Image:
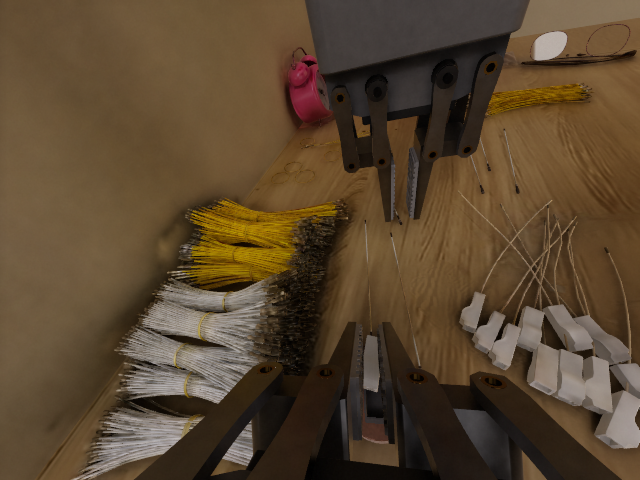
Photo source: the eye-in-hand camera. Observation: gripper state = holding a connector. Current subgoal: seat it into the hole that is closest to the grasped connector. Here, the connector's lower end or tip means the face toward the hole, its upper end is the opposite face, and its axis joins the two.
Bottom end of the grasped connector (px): [372, 363]
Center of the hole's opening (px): [375, 387]
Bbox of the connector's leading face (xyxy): [359, 338, 384, 392]
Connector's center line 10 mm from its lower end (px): [371, 358]
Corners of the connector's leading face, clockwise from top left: [367, 338], [384, 342], [377, 392], [359, 387]
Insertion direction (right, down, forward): [0.20, 0.66, 0.72]
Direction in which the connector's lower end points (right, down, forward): [0.18, 0.66, 0.73]

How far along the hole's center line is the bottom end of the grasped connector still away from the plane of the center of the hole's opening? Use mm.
Unclear when looking along the axis: about 0 to 12 mm. A look from the side would help.
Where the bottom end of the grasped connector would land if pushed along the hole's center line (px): [372, 367]
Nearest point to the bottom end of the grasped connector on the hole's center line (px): [374, 384]

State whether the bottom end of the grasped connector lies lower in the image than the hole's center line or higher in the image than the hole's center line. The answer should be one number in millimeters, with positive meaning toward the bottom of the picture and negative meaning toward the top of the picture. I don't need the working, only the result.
-10.5

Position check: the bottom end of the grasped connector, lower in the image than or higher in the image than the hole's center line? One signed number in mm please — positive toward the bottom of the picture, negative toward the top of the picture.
-10.5

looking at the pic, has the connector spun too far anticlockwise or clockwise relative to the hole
clockwise

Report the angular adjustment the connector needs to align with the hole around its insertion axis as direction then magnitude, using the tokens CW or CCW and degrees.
CCW 12
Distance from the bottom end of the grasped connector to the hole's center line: 10.5 mm
